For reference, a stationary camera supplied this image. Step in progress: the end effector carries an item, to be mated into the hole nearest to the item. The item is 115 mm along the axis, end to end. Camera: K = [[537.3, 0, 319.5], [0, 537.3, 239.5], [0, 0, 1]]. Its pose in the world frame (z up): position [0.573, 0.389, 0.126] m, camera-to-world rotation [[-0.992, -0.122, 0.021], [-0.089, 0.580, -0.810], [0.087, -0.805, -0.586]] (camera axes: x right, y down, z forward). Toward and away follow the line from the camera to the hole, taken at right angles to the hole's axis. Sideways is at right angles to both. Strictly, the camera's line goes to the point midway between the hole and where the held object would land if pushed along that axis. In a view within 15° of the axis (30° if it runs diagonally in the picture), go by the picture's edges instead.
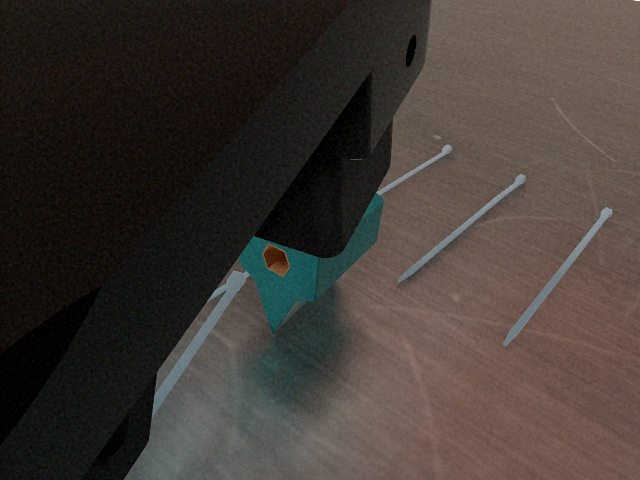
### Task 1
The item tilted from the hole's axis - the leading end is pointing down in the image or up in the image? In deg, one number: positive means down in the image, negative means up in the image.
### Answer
-16
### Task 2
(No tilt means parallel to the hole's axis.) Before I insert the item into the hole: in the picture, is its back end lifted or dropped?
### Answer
Dropped
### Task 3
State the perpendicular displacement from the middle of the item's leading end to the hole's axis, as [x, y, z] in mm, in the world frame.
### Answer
[-1.6, 0.8, -2.8]
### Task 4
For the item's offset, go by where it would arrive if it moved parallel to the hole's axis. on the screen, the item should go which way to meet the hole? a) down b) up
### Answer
a
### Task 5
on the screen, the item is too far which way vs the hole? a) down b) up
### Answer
b
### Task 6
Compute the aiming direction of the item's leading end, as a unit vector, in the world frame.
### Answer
[-0.32, -0.91, 0.26]
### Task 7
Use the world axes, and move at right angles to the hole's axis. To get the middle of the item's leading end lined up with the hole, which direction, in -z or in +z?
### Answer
-z
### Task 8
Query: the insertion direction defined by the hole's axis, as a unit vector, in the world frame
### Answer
[-0.47, -0.88, 0.00]
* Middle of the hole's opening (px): x=276, y=260
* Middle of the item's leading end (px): x=241, y=273
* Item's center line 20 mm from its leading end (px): x=200, y=333
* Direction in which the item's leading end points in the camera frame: [0.42, -0.70, 0.57]
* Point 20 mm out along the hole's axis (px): x=229, y=297
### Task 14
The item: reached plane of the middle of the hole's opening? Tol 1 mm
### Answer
No
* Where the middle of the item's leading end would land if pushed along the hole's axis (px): x=271, y=250
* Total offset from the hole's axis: 3.4 mm
